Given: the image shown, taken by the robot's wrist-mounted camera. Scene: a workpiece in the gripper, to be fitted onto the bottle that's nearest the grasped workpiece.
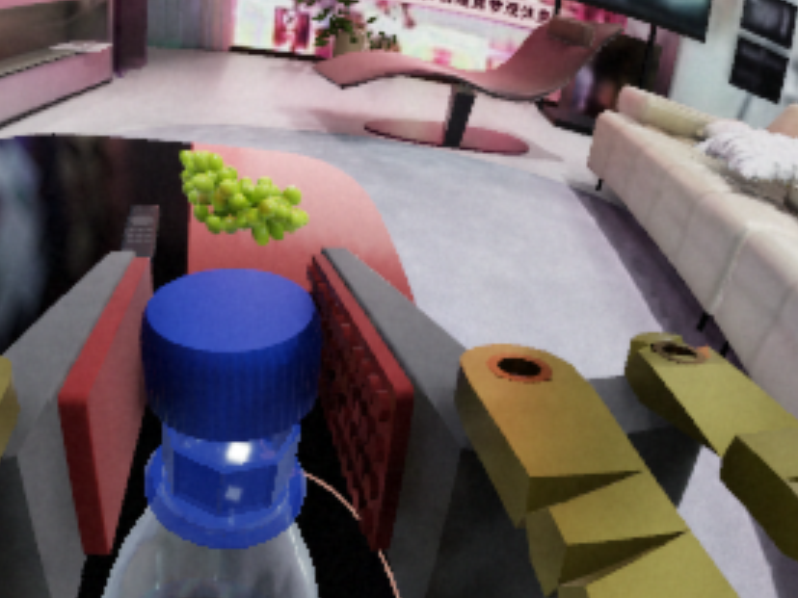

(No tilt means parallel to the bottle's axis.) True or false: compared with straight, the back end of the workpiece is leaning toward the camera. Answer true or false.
false
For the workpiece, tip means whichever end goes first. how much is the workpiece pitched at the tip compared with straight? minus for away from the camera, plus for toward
+3°
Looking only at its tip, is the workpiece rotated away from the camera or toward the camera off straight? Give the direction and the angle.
Toward the camera, 3°
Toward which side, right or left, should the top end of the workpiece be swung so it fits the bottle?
right
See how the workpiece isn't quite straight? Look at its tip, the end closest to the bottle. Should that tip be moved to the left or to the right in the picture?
Left
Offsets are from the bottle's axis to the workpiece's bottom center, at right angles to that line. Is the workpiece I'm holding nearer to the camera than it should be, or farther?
It's farther than it should be.
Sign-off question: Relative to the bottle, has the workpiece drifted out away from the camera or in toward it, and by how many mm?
Out away from the camera, 2.9 mm
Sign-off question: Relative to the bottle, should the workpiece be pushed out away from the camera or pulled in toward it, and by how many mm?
In toward the camera, 2.9 mm
